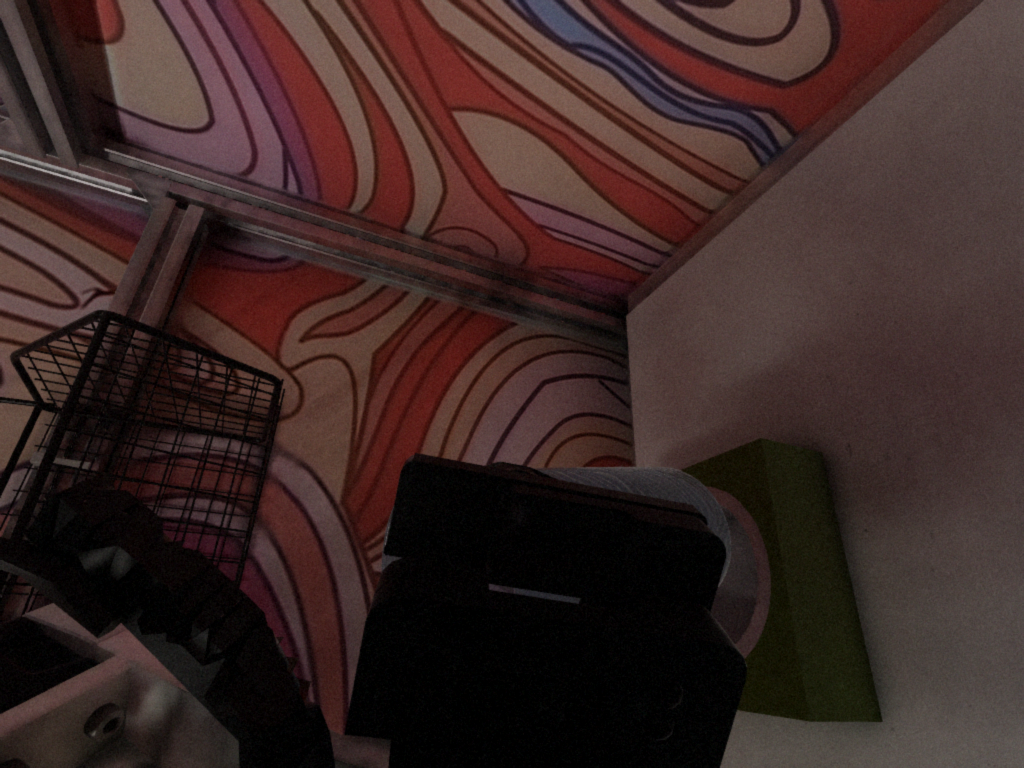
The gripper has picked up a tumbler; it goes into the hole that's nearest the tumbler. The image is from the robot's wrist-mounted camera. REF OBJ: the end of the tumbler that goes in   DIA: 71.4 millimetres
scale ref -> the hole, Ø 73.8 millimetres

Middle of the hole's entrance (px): (700, 573)
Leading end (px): (668, 533)
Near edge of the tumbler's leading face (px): (731, 533)
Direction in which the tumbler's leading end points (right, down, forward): [0.74, 0.04, 0.67]
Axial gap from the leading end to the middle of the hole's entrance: 20 mm
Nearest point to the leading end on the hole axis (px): (668, 569)
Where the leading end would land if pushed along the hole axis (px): (699, 537)
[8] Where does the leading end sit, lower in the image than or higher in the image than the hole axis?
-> Higher
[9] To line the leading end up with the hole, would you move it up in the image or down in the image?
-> Down
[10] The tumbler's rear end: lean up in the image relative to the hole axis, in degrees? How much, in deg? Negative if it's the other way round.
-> -13.4
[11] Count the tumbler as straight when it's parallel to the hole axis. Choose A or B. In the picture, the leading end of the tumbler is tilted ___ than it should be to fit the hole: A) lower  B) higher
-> B
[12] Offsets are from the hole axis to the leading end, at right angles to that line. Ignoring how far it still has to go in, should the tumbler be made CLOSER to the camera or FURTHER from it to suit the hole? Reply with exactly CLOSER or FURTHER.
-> CLOSER
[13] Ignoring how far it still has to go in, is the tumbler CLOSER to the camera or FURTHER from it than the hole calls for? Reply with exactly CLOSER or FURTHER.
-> FURTHER
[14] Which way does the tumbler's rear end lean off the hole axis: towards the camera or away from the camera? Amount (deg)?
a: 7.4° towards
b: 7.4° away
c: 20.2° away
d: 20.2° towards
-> d
